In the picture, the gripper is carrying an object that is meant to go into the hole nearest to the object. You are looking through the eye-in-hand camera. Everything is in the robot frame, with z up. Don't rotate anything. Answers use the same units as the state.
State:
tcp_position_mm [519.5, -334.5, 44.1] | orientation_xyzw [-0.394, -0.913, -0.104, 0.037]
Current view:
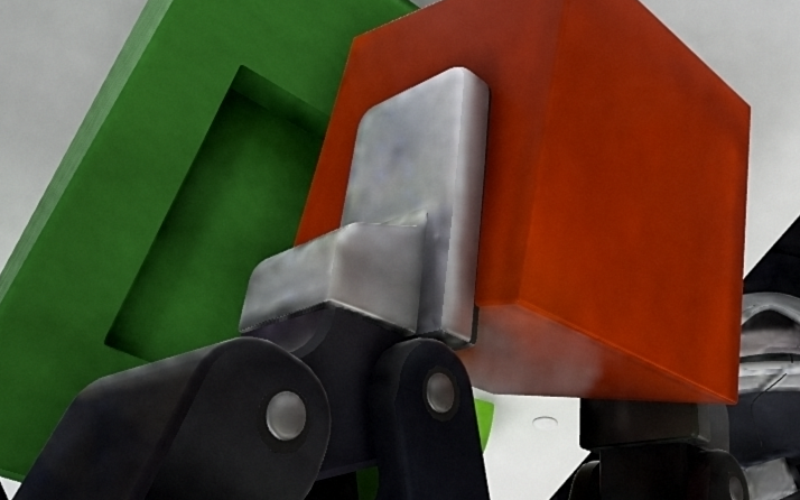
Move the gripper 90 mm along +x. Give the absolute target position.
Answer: [609.5, -334.5, 44.1]
